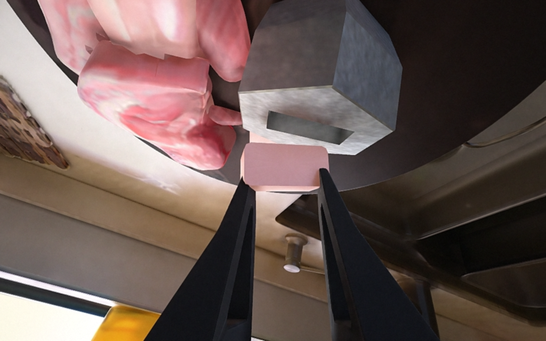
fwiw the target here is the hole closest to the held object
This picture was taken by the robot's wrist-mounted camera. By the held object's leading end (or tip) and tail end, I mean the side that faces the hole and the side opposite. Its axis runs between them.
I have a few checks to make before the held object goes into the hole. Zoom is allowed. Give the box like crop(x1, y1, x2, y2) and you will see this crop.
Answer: crop(190, 30, 430, 270)
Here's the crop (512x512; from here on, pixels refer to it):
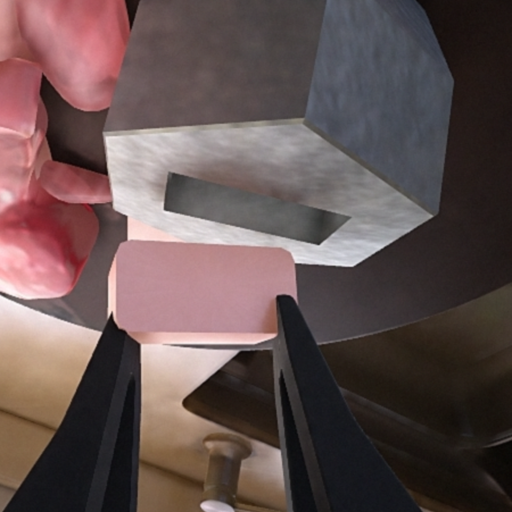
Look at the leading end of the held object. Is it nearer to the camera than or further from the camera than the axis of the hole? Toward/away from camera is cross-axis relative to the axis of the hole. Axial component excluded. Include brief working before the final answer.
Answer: Leading end at (196, 257), hole at (249, 212)
Gap along the axis ≈ 12.1 mm
Pushed straight in, it lands at (207, 209)
Its miss has a component of 4.9 px further from the camera
Scale that way ≈ 1.72 px/mm
Offset = 4.9 / 1.72 = 2.8 mm
Final answer: Further
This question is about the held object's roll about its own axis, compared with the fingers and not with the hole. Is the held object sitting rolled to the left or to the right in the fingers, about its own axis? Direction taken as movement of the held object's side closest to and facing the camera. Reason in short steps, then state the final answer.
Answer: Across its leading end, its midline runs from (114, 253) to (273, 260)
Square in the fingers, that would run from (115, 260) to (279, 253)
So it's rolled about 17° to the right
Final answer: Right
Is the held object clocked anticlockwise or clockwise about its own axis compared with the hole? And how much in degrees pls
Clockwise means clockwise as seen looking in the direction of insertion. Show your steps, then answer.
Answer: Across its leading end, its midline runs from (114, 253) to (273, 260)
Matched to the hole, that would run from (113, 257) to (276, 257)
So it's rolled about 8° clockwise
Final answer: Clockwise, 8°
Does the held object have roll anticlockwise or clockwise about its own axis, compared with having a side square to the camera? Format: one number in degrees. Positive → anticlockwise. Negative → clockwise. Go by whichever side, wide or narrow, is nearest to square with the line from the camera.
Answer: -15
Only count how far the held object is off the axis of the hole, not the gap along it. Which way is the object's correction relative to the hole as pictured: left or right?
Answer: Right
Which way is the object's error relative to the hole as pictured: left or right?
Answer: Left
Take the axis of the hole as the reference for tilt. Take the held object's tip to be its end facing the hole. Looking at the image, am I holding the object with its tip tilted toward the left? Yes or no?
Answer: Yes
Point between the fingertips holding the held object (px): (204, 310)
